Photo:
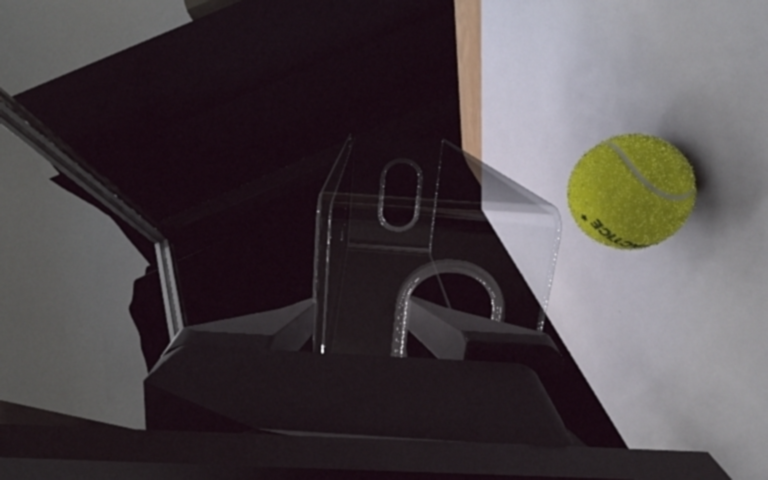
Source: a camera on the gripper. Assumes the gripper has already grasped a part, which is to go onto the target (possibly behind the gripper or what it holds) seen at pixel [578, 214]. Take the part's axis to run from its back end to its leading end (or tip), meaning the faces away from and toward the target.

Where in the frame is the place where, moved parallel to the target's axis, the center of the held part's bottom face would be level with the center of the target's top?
[570, 196]

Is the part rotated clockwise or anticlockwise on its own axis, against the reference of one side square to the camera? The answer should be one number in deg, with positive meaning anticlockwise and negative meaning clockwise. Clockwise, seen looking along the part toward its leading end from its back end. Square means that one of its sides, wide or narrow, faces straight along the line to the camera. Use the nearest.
-16.2

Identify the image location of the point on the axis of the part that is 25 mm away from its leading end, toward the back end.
[421, 239]

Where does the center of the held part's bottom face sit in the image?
[465, 243]

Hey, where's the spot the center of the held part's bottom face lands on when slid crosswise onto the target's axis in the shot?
[472, 261]

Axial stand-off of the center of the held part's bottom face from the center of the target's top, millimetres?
67 mm

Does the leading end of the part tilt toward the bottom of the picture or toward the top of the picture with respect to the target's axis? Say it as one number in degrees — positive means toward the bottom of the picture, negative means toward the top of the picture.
27.6

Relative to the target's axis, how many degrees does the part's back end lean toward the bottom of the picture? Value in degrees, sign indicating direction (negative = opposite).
-27.6

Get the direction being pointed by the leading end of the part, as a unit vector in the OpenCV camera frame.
[1.00, 0.07, 0.05]

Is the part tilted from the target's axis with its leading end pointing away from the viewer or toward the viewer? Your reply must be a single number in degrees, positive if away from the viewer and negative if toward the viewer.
4.1

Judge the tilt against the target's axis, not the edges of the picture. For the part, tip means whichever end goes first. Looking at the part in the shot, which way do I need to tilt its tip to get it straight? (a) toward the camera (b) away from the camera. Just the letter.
a
